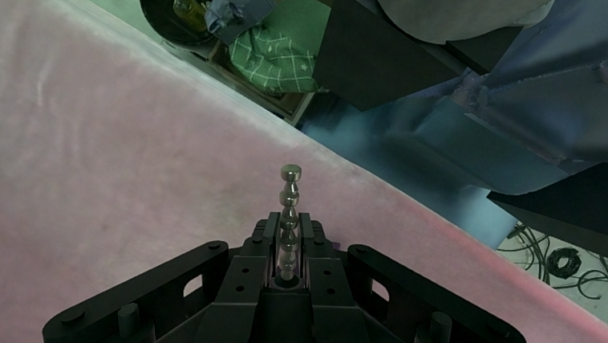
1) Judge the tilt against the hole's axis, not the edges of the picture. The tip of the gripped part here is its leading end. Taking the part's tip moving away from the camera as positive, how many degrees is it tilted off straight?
17°

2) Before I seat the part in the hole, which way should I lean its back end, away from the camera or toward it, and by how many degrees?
Away from the camera, by 17 degrees.

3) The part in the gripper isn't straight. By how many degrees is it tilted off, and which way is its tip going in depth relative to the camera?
17°, tip away from the camera
